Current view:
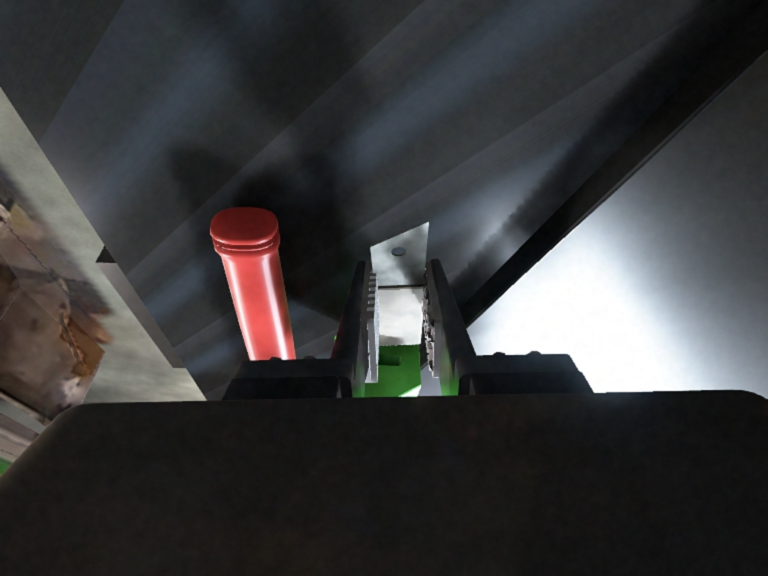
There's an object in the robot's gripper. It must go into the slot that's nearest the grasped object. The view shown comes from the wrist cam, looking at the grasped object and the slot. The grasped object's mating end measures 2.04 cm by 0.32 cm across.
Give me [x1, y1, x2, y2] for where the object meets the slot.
[320, 210, 480, 370]
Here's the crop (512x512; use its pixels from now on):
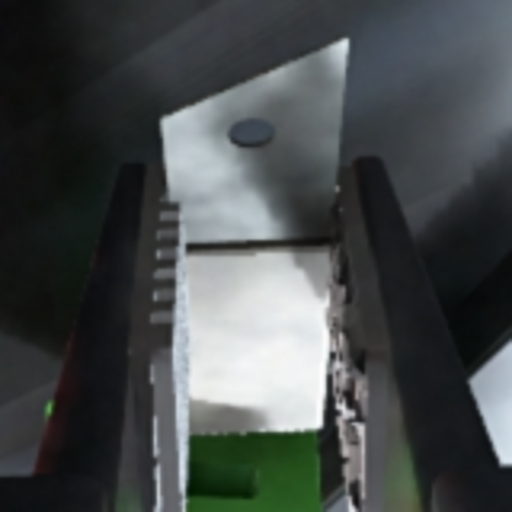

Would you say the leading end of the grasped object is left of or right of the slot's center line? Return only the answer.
right

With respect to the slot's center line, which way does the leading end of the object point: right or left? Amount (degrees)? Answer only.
right, 5°

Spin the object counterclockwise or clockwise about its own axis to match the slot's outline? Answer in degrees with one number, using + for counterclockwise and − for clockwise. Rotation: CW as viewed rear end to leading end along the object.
-2

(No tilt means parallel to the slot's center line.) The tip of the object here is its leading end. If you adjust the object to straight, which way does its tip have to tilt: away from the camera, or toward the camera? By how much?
Toward the camera, 6 degrees

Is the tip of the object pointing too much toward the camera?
No

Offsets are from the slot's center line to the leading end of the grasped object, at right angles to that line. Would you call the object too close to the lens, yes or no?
No

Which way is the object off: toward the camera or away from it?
Away from the camera, 6 mm.

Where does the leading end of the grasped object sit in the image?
(251, 428)

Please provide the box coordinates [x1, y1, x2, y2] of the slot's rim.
[104, 458, 260, 499]

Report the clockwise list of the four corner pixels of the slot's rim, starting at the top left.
(106, 458), (259, 464), (260, 499), (104, 493)

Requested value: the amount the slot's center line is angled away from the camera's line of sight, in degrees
28°

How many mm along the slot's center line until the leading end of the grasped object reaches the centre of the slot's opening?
8 mm

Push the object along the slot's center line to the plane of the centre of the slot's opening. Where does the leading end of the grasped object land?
(244, 455)
